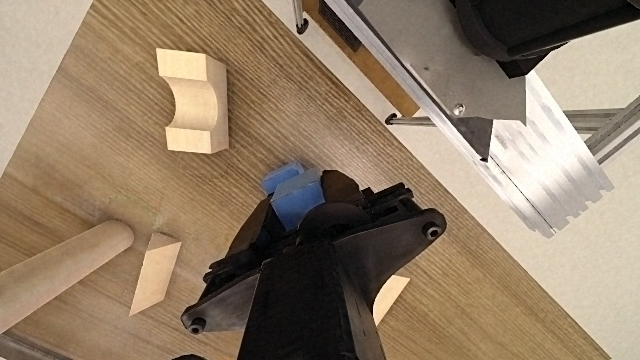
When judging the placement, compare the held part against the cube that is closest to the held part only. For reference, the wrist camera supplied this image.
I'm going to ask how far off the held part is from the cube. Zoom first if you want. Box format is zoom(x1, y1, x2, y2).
zoom(220, 120, 380, 280)
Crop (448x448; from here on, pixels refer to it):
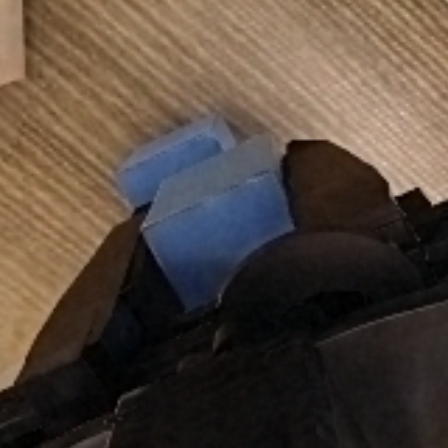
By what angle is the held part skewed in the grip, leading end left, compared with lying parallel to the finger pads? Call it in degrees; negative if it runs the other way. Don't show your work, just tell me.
0
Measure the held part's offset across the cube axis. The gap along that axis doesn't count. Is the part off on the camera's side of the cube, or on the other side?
the camera's side
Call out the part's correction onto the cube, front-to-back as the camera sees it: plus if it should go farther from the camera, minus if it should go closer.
+5.4 mm
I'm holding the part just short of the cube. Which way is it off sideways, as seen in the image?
Right.
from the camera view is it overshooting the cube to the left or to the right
to the right
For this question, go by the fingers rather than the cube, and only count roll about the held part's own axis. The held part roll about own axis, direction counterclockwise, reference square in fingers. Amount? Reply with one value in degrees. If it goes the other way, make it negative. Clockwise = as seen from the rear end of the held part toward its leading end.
0
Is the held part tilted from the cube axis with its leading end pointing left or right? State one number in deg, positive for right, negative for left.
-1
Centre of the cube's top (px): (189, 202)
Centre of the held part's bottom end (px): (241, 206)
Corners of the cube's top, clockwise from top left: (110, 176), (213, 127), (265, 228), (167, 272)
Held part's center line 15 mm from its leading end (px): (239, 231)
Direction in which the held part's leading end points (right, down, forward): [-0.04, -0.31, 0.95]
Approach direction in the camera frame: [-0.03, -0.28, 0.96]
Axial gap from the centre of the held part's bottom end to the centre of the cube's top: 9.3 mm
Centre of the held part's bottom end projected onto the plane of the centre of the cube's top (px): (242, 194)
